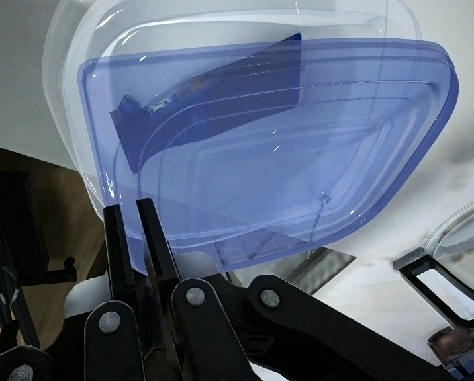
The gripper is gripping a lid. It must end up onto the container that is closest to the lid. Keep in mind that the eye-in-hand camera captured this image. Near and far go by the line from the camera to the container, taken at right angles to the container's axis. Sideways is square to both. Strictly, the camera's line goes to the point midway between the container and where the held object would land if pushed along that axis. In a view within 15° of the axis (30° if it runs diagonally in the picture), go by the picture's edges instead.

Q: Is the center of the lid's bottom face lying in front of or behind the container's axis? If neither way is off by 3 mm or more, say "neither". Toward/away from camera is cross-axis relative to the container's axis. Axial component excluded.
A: Behind
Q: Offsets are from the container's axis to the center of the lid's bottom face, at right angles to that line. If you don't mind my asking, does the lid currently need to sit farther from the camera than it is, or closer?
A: closer
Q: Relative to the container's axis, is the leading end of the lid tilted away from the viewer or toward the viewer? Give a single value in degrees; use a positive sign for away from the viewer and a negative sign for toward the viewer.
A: -6.0
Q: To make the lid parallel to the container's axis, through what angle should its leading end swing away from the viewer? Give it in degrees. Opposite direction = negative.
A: 6.0
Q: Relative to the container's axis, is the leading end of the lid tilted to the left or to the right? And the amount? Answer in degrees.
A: Left, 0.7°
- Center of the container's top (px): (251, 145)
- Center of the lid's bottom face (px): (281, 182)
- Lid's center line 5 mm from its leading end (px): (287, 189)
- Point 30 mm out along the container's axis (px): (284, 182)
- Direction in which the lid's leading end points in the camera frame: [-0.28, -0.63, 0.72]
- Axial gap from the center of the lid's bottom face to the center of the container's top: 9.5 mm
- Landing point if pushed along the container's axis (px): (272, 172)
